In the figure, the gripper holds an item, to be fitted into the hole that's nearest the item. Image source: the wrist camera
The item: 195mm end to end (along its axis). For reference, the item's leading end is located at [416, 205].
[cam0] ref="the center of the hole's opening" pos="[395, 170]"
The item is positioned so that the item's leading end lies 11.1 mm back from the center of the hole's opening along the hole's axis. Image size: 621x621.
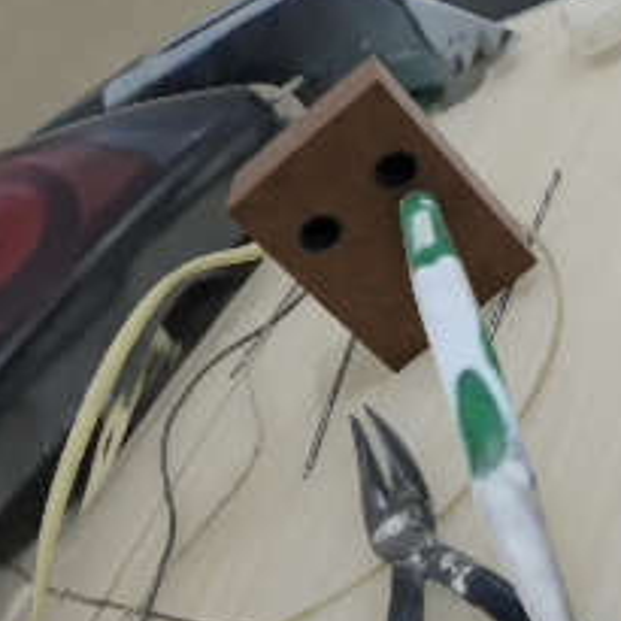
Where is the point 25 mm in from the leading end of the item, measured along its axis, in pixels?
[429, 246]
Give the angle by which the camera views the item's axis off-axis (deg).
27.6
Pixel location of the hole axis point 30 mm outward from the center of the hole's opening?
[403, 208]
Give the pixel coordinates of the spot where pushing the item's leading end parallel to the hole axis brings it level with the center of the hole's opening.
[413, 191]
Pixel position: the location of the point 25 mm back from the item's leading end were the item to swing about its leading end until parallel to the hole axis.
[425, 240]
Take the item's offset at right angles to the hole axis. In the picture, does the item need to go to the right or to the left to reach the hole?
It needs to go to the left.
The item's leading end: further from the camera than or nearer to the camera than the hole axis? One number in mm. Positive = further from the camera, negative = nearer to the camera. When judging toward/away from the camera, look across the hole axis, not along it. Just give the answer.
+7.9
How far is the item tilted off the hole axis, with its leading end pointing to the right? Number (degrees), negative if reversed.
-1.2
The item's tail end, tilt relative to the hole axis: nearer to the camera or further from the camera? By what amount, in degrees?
4.9° further
